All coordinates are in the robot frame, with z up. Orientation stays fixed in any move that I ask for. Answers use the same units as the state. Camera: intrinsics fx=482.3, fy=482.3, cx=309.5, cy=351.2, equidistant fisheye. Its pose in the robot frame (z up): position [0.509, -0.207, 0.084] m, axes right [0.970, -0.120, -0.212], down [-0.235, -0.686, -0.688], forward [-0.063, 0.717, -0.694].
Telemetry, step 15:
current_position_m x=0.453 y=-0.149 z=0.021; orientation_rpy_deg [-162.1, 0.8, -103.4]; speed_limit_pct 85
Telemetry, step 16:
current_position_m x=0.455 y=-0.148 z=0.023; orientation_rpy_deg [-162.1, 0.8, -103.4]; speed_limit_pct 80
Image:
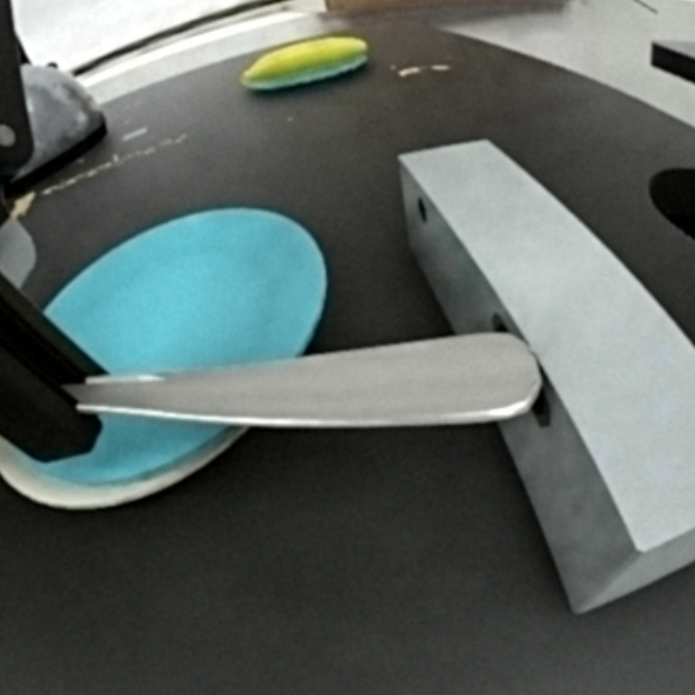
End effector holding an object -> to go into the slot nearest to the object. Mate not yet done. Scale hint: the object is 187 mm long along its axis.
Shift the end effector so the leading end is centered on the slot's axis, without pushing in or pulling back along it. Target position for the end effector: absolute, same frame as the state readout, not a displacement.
x=0.455 y=-0.140 z=0.013
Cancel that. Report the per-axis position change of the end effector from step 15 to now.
x=0.002 y=0.001 z=0.002
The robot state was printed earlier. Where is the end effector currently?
x=0.455 y=-0.148 z=0.023
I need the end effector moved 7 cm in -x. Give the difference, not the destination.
x=-0.070 y=0.000 z=0.000
